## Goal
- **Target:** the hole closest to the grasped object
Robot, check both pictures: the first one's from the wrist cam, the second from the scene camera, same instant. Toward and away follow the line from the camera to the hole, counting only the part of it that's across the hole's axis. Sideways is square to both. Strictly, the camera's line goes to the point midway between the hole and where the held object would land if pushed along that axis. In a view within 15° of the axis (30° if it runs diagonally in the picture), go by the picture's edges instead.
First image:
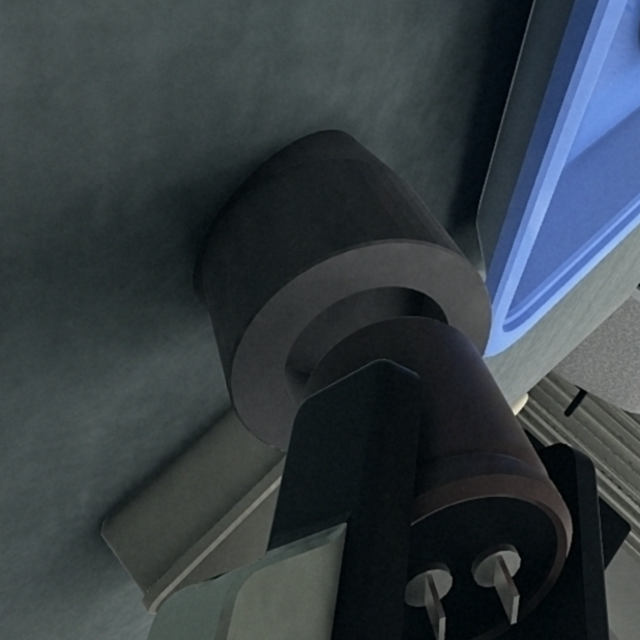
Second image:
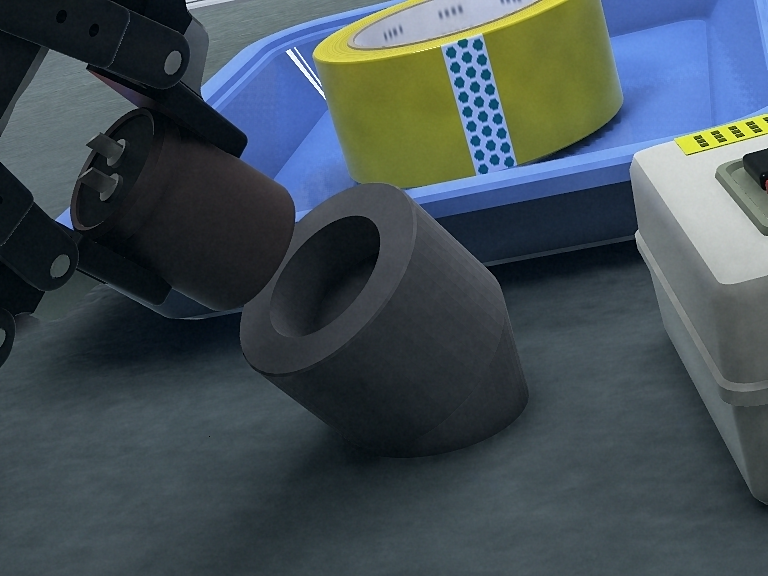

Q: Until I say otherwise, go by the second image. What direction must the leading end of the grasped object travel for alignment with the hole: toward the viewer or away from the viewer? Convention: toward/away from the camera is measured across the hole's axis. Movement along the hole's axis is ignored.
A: toward
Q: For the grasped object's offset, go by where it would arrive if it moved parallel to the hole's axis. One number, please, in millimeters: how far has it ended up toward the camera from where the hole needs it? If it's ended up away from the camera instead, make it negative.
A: -3.8 mm
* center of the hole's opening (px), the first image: (370,357)
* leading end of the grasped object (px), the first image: (394,392)
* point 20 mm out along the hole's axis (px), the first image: (405,428)
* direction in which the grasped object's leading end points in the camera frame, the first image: [-0.34, -0.43, 0.84]
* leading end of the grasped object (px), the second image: (249,249)
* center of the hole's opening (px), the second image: (323,275)
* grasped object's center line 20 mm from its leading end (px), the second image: (181,209)
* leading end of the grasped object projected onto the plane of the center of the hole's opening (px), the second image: (300,290)
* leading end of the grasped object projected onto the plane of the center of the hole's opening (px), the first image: (363,331)
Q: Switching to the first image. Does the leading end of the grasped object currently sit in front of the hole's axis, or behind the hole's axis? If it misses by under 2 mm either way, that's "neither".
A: in front
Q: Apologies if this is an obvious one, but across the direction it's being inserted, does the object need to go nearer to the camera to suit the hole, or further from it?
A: further
